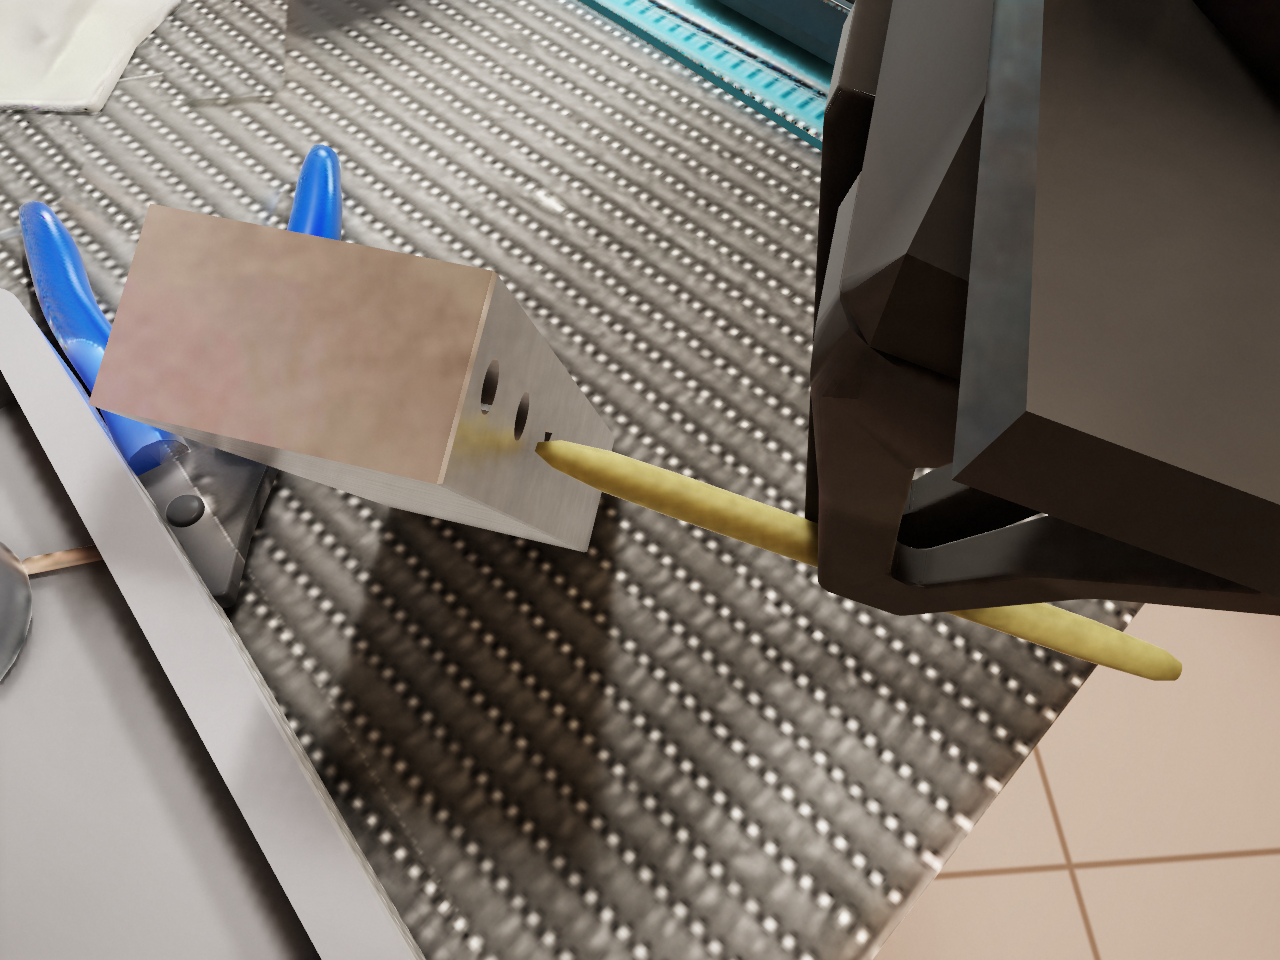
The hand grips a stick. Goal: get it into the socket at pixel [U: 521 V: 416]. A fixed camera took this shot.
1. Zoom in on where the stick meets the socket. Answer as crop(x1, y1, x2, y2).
crop(480, 350, 710, 580)
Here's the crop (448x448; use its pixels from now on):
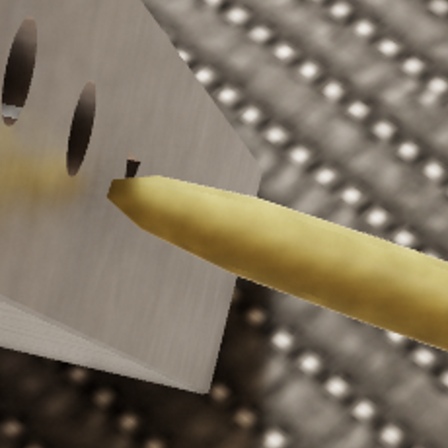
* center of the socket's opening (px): [81, 128]
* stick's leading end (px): [109, 188]
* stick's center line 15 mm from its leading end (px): [298, 254]
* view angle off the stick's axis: 90 degrees
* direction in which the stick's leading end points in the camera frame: [-0.94, -0.33, -0.11]
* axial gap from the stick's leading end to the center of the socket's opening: 1.3 mm
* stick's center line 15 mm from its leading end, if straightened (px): [304, 231]
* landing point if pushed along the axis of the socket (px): [92, 184]

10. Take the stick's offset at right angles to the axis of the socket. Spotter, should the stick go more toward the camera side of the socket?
Yes

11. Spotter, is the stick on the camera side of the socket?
No

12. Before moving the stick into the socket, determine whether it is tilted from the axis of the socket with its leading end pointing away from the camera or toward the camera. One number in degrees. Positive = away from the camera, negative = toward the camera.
-14

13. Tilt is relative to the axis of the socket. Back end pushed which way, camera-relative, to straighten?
Toward the camera.

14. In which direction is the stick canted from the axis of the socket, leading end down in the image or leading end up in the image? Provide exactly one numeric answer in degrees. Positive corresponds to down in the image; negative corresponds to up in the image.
-7
